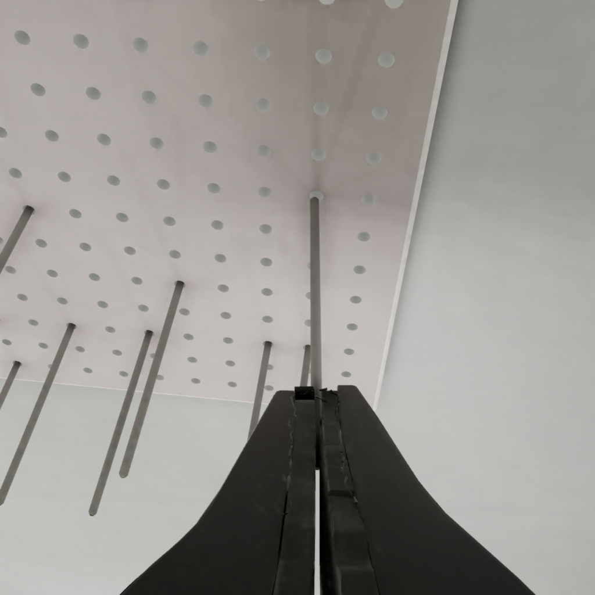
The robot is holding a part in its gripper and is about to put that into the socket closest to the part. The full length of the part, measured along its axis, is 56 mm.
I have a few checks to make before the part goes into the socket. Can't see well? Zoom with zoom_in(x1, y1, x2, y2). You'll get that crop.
zoom_in(210, 160, 360, 310)
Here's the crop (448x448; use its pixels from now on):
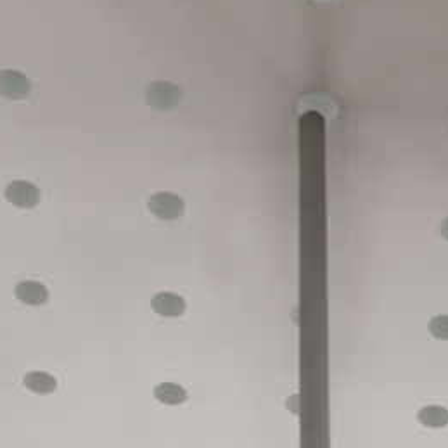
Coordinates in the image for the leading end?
(311, 115)
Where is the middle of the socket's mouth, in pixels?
(317, 107)
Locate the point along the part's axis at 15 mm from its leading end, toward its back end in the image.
(313, 286)
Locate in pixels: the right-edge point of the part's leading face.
(324, 116)
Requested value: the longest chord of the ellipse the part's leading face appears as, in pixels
27
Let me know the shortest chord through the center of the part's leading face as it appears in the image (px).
20
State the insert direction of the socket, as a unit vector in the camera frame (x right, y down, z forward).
[0.11, -0.76, 0.64]
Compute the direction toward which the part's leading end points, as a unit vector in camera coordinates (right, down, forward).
[0.01, -0.77, 0.64]
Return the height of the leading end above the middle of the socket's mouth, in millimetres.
0.8
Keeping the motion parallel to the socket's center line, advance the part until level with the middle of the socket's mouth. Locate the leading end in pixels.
(312, 107)
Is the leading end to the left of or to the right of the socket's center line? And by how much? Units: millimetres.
0.3 mm left
